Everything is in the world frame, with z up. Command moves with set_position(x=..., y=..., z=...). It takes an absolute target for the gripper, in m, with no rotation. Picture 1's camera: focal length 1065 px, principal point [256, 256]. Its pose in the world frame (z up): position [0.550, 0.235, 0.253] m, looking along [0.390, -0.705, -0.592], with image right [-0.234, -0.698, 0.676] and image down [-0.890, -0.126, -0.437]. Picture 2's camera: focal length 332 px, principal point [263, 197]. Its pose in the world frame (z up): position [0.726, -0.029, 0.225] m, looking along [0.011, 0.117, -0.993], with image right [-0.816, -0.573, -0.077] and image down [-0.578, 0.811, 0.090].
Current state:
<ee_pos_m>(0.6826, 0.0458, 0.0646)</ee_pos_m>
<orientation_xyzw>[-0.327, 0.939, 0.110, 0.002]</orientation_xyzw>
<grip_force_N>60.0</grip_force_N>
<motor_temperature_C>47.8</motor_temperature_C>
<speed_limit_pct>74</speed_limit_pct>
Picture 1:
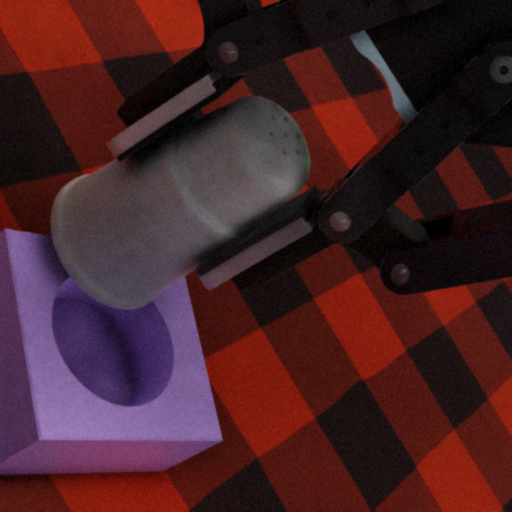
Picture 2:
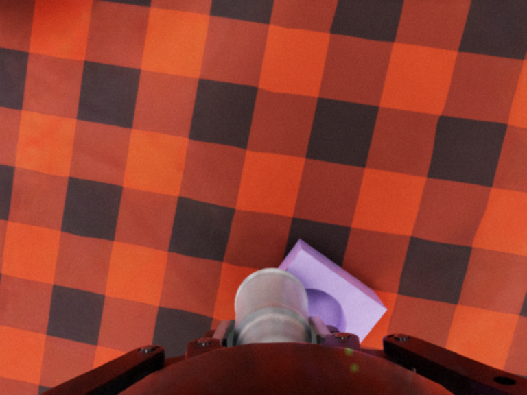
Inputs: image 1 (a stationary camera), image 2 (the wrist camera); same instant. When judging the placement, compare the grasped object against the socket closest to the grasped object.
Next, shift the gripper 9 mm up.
set_position(x=0.6826, y=0.0458, z=0.0736)
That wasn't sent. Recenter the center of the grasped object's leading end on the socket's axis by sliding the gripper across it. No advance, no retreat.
set_position(x=0.6552, y=0.0447, z=0.0646)
